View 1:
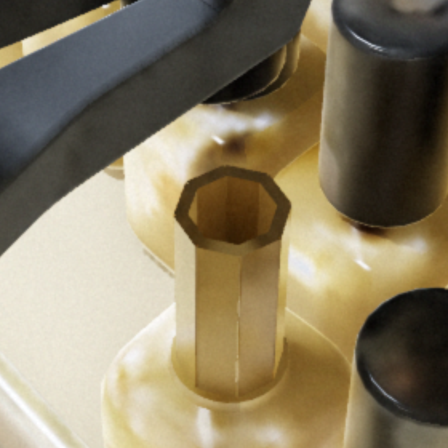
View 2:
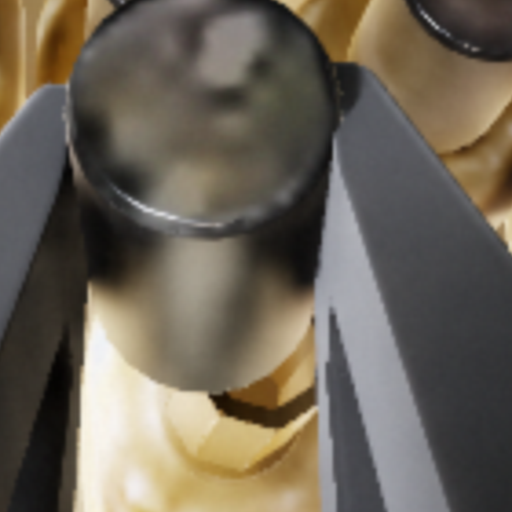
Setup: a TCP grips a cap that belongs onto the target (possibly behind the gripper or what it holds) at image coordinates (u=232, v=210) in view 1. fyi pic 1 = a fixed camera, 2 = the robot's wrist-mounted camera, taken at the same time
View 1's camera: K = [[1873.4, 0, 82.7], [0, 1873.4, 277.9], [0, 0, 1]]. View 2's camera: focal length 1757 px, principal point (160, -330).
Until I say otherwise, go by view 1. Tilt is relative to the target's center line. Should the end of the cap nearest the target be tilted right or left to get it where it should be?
right

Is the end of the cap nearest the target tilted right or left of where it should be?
left

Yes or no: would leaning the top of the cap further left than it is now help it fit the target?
yes

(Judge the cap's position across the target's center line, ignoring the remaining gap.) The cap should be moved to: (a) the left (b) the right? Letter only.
b

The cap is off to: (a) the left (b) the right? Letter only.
a

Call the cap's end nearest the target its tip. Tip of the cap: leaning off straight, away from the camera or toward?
Toward

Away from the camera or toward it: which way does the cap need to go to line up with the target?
toward

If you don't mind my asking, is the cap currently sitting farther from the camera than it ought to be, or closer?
farther
